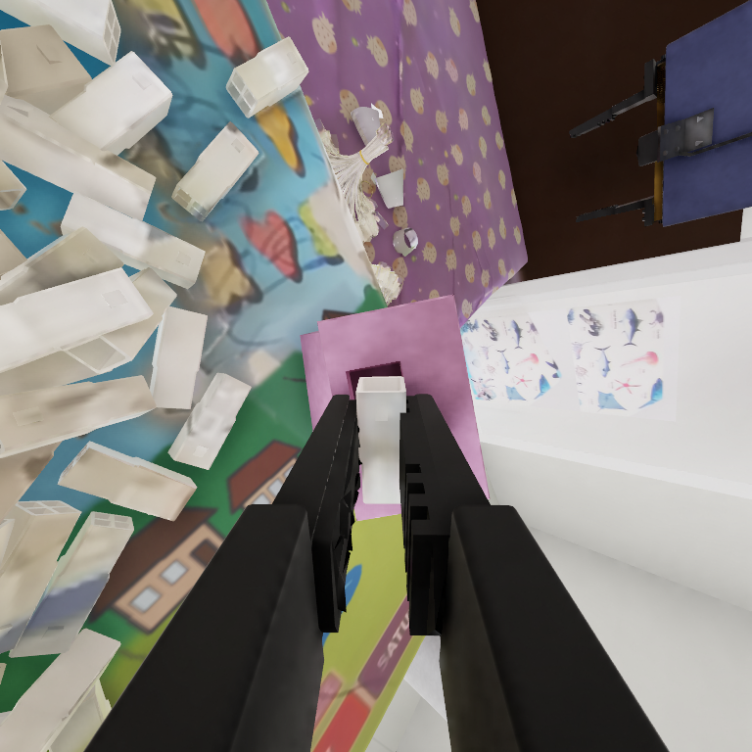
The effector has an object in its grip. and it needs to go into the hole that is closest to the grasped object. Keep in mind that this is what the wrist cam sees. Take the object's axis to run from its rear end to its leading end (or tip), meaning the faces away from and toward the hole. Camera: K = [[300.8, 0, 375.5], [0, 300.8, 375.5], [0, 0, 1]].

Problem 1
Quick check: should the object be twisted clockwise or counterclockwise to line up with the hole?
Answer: counterclockwise

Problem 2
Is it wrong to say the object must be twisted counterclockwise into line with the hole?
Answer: No

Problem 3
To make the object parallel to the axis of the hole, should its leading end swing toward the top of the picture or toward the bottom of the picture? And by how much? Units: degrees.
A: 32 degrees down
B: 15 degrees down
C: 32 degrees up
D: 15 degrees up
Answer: B

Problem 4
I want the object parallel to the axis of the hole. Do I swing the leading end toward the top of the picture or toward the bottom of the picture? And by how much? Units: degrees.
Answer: Down, 15 degrees
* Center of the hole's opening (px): [384, 426]
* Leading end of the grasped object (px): [382, 429]
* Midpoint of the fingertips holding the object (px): [382, 427]
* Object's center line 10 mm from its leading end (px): [382, 453]

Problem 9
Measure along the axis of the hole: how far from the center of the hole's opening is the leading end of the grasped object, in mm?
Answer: Hard to tell from nearly end-on: roughly 0 to 10 mm. A look from the side would settle it.
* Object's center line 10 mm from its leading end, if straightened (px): [381, 441]
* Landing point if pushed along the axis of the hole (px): [382, 426]
